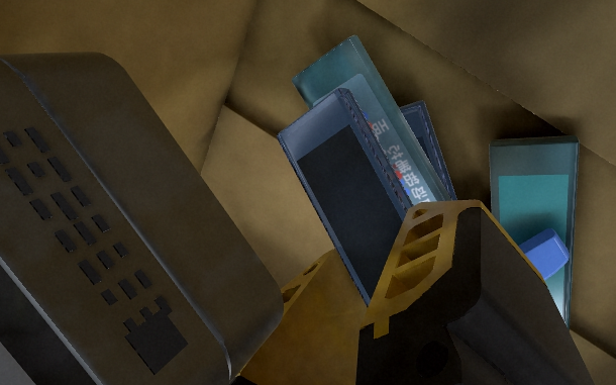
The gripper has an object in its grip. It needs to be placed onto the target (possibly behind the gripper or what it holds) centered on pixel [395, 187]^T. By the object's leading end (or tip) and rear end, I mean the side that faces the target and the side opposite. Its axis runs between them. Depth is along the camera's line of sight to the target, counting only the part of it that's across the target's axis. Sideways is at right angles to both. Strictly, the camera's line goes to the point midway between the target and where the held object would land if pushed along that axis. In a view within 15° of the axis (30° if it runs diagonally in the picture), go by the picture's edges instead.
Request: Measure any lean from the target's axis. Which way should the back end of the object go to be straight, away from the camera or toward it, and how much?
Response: Away from the camera, 12 degrees.
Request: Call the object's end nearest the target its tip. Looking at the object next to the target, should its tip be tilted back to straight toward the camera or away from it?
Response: Its tip should be tilted back toward the camera.
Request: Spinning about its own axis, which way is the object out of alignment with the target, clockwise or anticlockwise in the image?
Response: It's out anticlockwise.
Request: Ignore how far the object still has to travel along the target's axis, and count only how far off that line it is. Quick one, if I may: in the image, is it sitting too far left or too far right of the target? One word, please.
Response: right
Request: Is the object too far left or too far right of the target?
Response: right
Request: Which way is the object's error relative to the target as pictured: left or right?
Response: Right
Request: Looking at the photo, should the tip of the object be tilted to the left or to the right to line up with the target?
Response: To the left.
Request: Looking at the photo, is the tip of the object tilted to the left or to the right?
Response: To the right.
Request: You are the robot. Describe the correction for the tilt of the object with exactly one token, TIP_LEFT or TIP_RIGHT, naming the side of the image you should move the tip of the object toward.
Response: TIP_LEFT
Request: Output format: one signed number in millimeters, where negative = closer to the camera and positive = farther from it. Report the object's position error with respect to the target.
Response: 2.9
